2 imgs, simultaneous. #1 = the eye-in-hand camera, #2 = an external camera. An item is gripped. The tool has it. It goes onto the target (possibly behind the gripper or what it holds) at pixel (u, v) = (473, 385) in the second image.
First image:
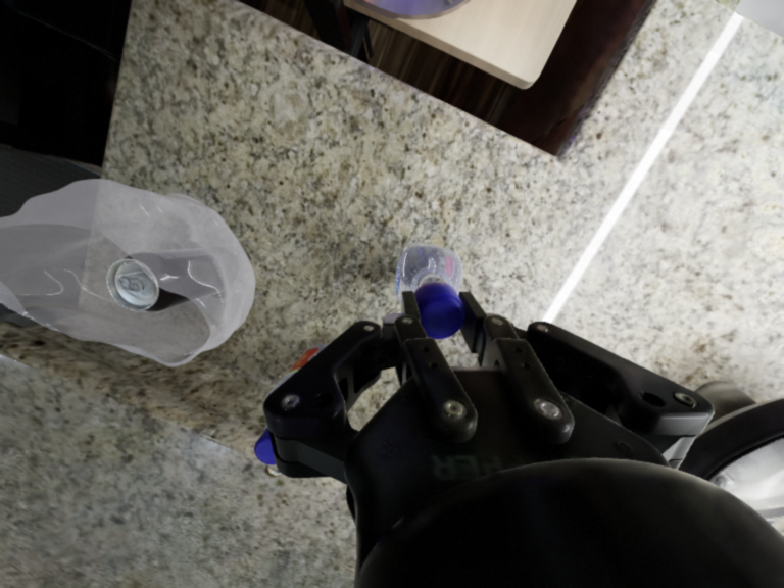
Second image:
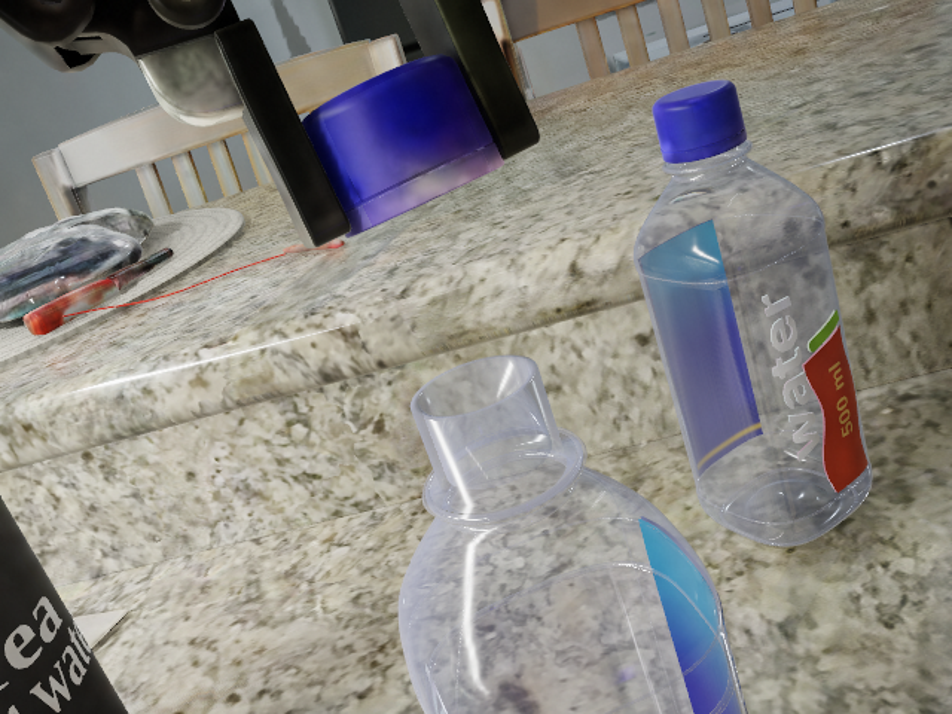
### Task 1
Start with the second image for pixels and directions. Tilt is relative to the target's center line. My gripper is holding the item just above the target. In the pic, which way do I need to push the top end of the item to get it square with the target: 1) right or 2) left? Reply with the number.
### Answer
1
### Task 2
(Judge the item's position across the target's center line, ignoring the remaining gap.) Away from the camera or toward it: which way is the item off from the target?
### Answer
away
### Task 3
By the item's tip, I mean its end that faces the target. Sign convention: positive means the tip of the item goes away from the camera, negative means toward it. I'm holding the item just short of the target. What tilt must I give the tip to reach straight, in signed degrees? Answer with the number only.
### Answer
10.8
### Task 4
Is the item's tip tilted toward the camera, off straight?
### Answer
Yes.
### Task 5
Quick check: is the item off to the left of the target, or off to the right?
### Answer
It's off to the right.
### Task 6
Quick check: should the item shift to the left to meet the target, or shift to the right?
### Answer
It should shift to the left.
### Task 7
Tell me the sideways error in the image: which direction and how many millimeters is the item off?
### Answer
Right, 2.9 mm
